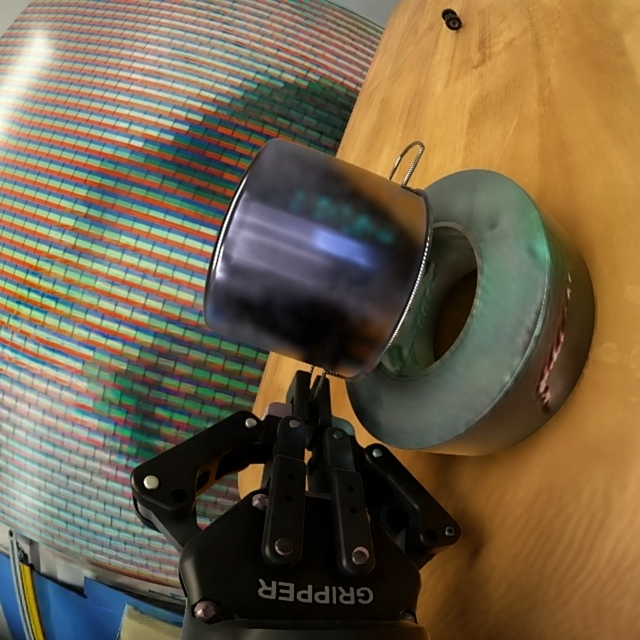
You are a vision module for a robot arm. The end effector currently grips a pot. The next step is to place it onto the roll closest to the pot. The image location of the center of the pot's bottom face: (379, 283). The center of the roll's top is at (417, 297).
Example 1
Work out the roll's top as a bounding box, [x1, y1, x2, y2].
[343, 167, 549, 449]
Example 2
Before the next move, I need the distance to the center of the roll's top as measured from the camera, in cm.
16.1 cm
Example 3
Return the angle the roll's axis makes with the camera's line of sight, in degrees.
55°
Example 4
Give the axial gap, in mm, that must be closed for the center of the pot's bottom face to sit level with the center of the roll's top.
19 mm
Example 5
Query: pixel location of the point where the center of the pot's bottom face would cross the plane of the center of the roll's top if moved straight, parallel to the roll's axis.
(410, 297)
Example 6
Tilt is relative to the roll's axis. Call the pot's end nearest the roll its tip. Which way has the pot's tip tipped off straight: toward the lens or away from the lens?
Toward the lens, by 12°.
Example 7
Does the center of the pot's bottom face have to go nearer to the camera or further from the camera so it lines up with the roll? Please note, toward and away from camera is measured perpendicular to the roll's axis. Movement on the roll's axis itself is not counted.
Nearer
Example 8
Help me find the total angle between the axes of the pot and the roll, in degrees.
12°
